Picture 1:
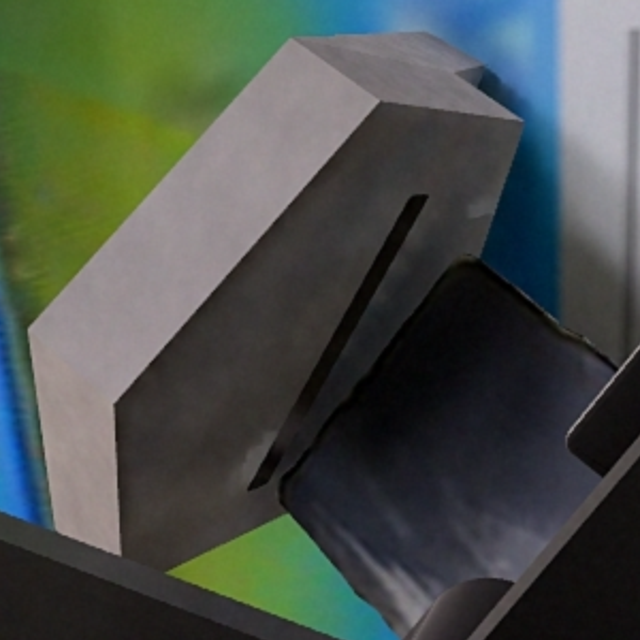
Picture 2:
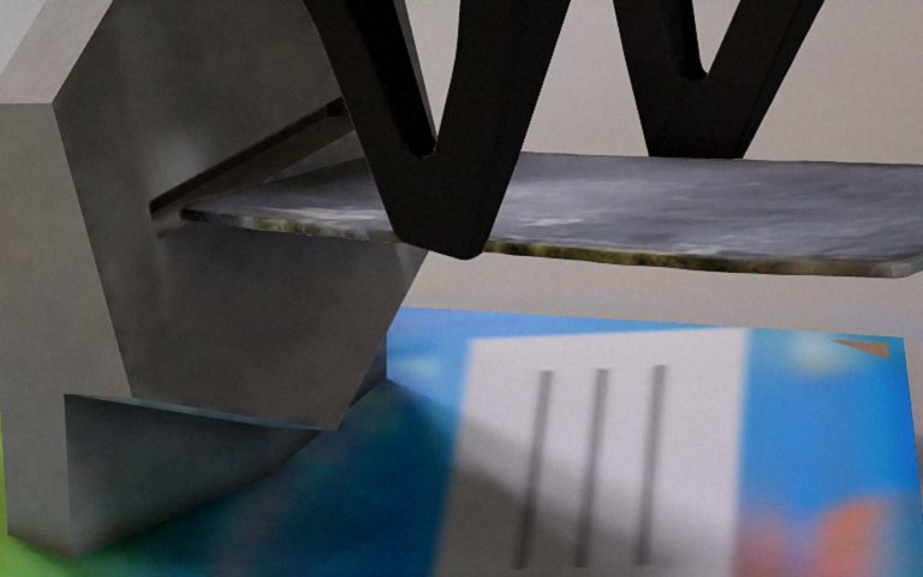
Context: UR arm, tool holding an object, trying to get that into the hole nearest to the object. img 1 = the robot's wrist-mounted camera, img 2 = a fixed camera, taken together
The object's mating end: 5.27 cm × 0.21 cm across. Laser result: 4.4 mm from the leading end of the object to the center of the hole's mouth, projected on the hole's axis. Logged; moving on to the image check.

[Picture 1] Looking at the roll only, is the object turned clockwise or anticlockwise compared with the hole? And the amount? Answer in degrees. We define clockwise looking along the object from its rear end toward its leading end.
9° clockwise
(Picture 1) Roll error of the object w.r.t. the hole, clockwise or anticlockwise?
clockwise
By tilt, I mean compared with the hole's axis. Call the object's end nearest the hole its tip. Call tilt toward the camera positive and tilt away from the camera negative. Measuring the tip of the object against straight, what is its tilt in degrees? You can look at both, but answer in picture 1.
+3°
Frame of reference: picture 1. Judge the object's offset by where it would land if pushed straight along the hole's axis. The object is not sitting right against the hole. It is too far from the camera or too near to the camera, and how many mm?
Too far from the camera, by 4.1 mm.
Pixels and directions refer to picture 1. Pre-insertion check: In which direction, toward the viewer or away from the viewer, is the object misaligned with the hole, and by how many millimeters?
Away from the viewer, 4.1 mm
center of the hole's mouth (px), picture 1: (333, 350)
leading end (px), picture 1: (360, 373)
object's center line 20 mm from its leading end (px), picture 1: (453, 456)
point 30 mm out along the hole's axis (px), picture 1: (481, 469)
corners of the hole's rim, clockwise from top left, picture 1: (410, 194), (430, 194), (267, 483), (244, 493)
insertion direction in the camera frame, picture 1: [-0.76, -0.59, 0.25]
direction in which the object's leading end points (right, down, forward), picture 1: [-0.73, -0.65, 0.21]
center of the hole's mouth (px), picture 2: (268, 156)
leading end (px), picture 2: (287, 182)
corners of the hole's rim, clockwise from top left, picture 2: (147, 201), (372, 78), (381, 115), (157, 240)
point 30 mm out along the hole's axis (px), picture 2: (411, 155)
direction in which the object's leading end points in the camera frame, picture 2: [-0.73, -0.06, 0.68]
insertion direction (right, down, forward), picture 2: [-0.77, -0.02, 0.63]
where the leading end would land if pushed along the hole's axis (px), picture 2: (267, 182)
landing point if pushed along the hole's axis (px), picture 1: (340, 356)
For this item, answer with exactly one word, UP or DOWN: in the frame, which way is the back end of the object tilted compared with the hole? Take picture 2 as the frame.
DOWN
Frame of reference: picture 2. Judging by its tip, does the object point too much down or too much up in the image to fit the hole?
up
